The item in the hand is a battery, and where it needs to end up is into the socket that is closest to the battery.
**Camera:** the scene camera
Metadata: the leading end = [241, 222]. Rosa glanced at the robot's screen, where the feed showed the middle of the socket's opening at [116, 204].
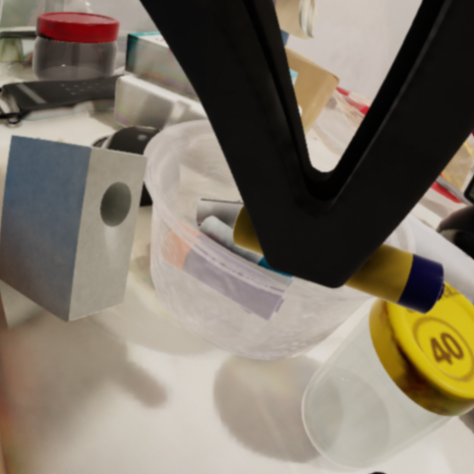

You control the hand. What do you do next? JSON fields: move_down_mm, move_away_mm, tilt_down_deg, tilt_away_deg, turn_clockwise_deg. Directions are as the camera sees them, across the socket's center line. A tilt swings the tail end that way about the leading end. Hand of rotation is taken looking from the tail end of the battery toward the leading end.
{"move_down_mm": 3.4, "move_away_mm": -5.0, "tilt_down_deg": -3, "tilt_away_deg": -2, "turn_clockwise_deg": 0}
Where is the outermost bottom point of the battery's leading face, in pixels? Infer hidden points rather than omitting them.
[233, 245]
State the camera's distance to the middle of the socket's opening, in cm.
8.5 cm
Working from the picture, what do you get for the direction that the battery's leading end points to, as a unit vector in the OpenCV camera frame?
[-0.82, -0.29, 0.50]
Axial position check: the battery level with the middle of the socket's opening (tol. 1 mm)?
No
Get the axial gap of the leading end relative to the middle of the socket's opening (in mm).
28.1 mm
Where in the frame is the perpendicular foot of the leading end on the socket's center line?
[228, 236]
